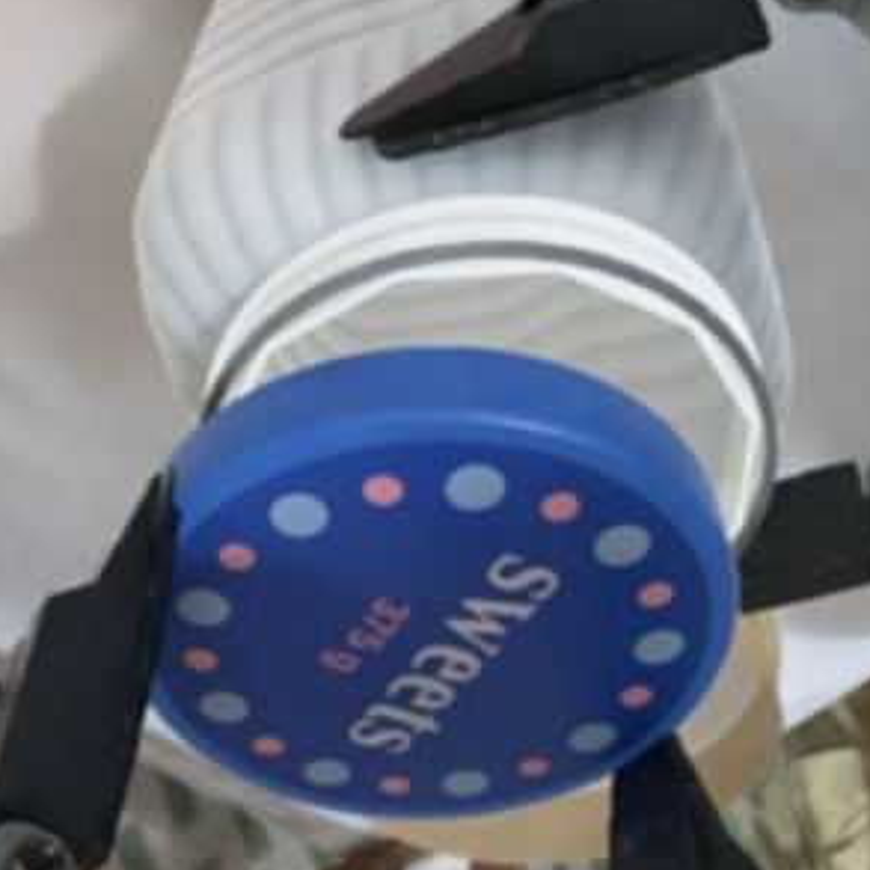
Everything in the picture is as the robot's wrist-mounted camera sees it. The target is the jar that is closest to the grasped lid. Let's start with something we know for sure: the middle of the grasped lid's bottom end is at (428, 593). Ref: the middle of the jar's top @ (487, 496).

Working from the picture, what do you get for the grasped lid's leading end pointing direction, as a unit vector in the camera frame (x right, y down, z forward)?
[0.05, -0.50, 0.86]
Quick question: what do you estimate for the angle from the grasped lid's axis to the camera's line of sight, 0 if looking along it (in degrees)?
46
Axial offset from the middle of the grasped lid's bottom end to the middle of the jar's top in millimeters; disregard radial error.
7.6 mm
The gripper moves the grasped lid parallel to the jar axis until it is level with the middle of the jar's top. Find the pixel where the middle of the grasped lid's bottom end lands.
(429, 555)
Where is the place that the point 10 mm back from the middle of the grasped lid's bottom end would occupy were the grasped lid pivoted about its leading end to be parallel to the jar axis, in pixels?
(427, 646)
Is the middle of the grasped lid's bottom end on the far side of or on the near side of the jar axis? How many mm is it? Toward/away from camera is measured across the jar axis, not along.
12.4 mm to the far side
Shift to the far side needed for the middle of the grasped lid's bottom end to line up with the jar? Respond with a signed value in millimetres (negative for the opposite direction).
-12.4
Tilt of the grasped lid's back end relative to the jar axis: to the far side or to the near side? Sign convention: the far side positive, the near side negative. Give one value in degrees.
-3
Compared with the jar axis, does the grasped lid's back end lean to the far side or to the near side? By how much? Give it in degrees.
3° to the near side
